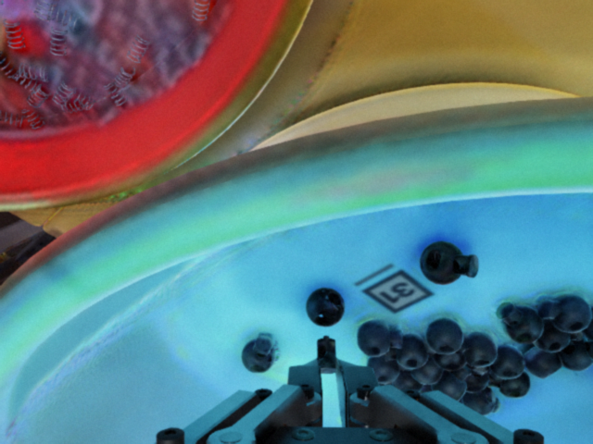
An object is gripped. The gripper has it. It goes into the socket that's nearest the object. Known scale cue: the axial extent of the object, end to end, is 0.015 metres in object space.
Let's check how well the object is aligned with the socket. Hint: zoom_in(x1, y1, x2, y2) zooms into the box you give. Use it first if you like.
zoom_in(260, 280, 360, 380)
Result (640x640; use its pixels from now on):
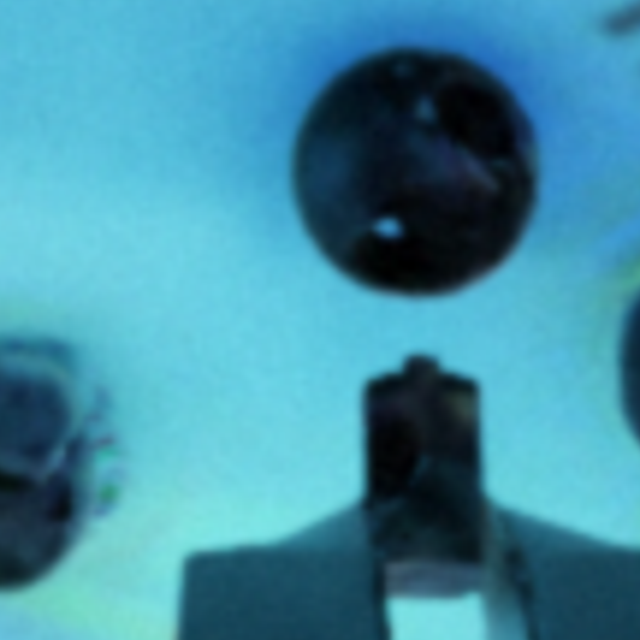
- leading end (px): [420, 360]
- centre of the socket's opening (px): [416, 253]
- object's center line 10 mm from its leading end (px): [424, 502]
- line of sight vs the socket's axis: 56°
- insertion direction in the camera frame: [0.03, -0.71, 0.70]
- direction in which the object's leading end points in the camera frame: [0.00, -0.84, 0.54]
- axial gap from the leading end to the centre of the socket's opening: 8 mm
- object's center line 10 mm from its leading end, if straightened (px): [422, 489]
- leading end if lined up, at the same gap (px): [417, 348]
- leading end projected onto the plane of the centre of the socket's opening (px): [418, 266]
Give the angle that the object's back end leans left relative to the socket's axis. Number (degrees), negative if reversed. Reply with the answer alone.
-1
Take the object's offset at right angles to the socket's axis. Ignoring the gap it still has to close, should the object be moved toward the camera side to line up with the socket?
Yes
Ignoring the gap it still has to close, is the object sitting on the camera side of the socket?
No
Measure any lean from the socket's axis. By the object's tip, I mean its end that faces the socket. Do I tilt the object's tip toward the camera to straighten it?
No.
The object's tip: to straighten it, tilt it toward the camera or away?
Away, by 12°.
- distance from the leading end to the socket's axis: 2 mm
